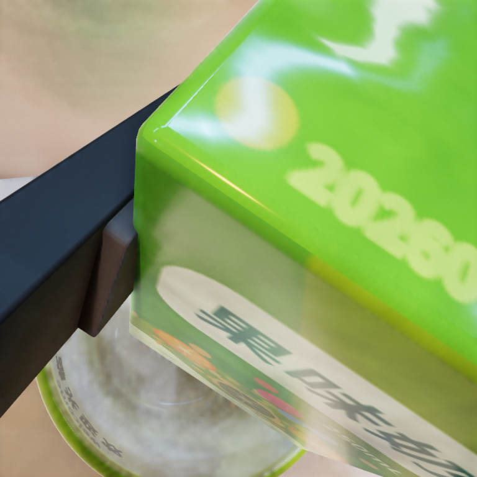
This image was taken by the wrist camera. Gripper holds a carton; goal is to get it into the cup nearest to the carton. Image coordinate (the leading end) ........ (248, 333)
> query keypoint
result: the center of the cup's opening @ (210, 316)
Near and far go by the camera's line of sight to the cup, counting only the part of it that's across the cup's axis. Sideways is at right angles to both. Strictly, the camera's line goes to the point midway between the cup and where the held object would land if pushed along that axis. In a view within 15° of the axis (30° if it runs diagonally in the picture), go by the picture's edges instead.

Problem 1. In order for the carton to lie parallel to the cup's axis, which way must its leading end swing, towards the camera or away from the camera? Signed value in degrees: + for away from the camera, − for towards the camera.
-4.6

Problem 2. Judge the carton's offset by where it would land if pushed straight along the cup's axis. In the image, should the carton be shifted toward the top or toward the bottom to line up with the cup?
Toward the top

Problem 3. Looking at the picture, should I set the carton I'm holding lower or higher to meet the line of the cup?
higher

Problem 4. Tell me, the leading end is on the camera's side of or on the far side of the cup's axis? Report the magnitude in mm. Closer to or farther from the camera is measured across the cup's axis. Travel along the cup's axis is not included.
far side, 6.1 mm
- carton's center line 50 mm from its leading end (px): (312, 304)
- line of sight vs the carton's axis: 17.3°
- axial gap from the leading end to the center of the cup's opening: 8.7 mm
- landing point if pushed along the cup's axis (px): (240, 336)
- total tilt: 4.7°
